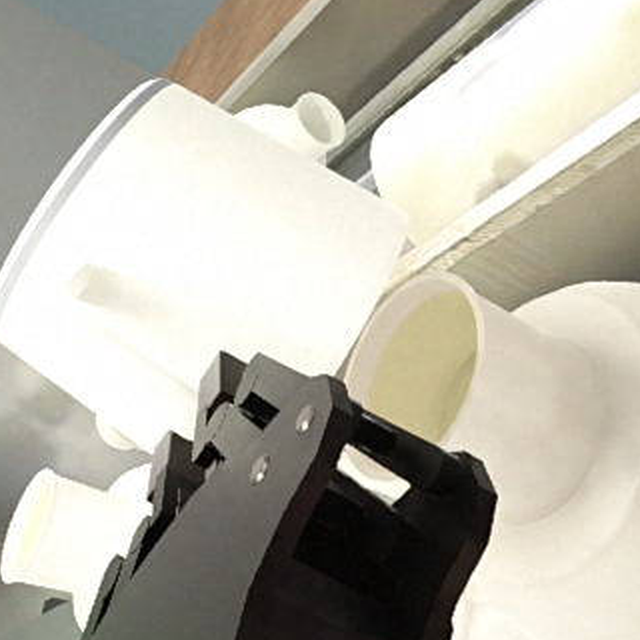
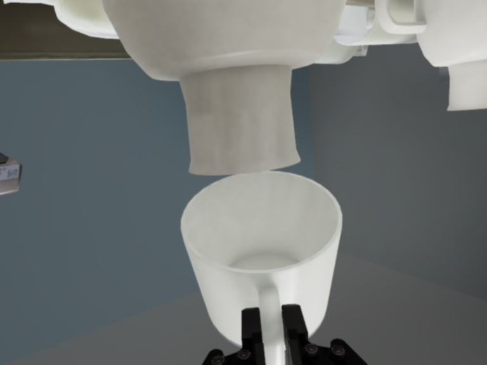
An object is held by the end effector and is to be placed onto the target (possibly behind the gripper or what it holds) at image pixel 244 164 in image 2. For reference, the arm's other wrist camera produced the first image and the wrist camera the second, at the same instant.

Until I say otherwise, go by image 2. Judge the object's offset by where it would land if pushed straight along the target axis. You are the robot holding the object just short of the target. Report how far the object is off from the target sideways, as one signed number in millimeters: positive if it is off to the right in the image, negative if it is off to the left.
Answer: +6.1 mm

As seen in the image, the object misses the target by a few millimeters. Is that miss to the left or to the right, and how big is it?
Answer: To the right, 6.1 mm

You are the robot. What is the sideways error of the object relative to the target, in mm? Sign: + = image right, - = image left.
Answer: +6.1 mm

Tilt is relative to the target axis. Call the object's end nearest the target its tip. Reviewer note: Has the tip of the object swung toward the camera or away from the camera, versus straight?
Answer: The tip has swung 22.9° toward the camera.
